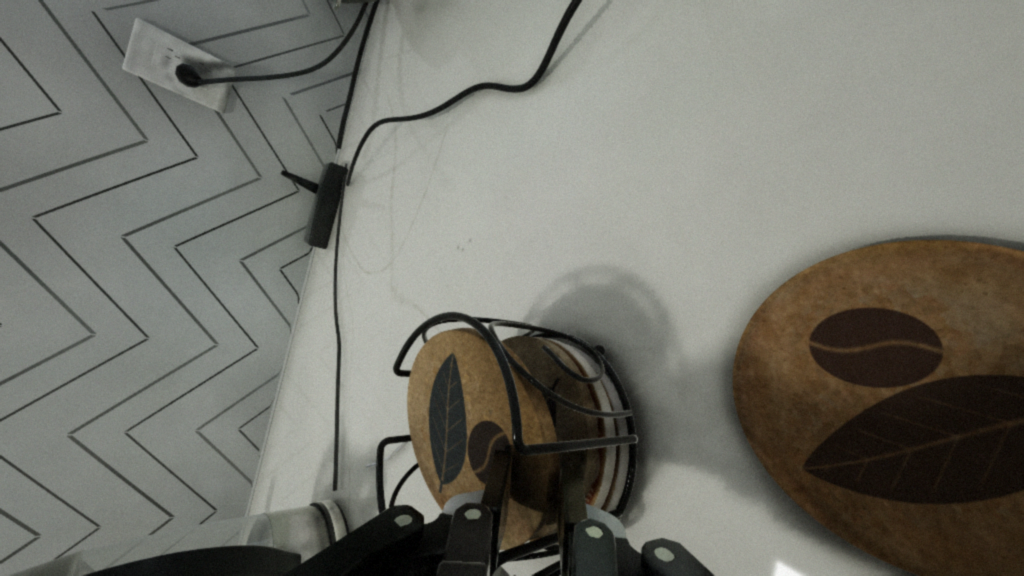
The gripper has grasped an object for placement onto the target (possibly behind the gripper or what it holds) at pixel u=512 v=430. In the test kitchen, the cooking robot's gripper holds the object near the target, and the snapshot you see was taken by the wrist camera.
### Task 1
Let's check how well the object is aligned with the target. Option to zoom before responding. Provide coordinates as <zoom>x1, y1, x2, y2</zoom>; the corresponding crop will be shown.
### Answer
<zoom>330, 206, 700, 576</zoom>
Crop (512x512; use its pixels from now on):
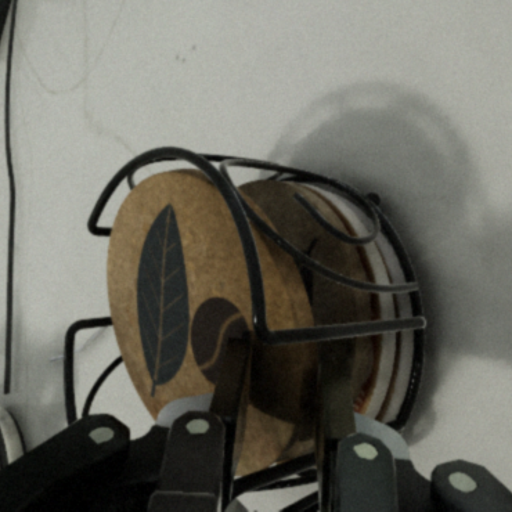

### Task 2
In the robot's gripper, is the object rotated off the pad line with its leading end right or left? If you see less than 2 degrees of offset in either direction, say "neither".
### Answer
Right

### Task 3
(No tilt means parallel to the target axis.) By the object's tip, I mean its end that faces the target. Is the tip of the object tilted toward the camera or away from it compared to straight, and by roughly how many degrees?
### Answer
Away from the camera, 2°

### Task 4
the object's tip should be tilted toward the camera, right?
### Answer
yes

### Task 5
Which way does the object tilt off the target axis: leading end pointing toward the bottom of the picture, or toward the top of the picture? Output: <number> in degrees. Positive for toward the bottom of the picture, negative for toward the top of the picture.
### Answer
-16

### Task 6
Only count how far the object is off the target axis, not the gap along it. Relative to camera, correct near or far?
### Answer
Far

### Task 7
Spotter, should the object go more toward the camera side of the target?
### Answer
No
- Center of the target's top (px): (252, 310)
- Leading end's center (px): (203, 311)
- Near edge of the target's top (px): (357, 305)
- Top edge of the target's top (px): (247, 180)
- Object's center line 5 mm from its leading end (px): (192, 315)
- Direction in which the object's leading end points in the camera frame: [0.69, -0.07, 0.72]
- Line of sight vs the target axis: 48 degrees
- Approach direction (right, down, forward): [0.75, 0.20, 0.63]
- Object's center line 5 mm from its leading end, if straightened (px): (191, 311)
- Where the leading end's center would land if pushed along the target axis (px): (260, 308)
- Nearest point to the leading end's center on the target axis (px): (196, 313)
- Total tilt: 17 degrees
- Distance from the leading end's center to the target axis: 4 mm
